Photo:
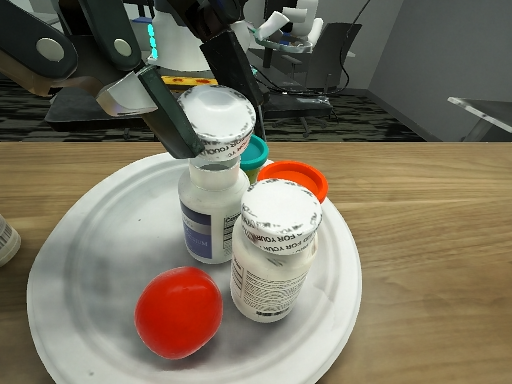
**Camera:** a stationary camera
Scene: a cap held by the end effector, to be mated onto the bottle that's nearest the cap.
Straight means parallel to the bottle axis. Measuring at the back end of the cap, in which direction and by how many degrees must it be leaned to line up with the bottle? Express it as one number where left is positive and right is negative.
+4°
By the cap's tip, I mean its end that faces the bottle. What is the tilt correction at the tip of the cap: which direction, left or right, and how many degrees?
Right, 4°
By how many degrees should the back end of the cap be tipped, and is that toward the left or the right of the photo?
4°, toward the left.
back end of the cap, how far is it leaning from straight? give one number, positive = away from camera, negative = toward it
-20°
